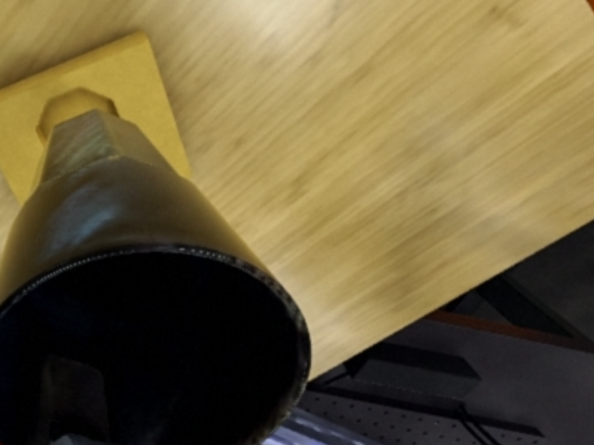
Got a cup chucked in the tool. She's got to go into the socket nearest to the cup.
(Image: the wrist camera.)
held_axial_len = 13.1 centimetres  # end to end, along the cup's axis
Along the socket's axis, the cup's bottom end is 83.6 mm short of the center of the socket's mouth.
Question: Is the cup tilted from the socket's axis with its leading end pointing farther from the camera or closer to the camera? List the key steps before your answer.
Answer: If it were straight, the cup would be seen about 26° from end-on
It's seen about 23° from end-on
Its back end leans 26 - 23 = 3° closer to the camera, so its leading end points farther from the camera
Answer: farther
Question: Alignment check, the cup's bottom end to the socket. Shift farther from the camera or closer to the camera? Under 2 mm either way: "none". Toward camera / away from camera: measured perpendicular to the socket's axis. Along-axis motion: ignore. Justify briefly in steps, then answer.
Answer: Leading end at (94, 162), socket at (79, 130)
Gap along the axis ≈ 83.6 mm
Pushed straight in, it lands at (92, 105)
Its miss has a component of 24.3 px closer to the camera
Scale that way ≈ 1.44 px/mm
Offset = 24.3 / 1.44 = 16.9 mm
Answer: farther
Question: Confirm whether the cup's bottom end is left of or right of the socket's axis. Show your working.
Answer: Leading end at (94, 162), socket at (79, 130)
Gap along the axis ≈ 83.6 mm
Pushed straight in, it lands at (92, 105)
Its miss has a component of 12.3 px right
Scale that way ≈ 1.52 px/mm
Offset = 12.3 / 1.52 = 8.1 mm
Answer: right
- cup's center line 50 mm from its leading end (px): (104, 212)
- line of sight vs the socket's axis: 22°
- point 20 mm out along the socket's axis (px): (79, 142)
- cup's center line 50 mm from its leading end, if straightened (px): (96, 219)
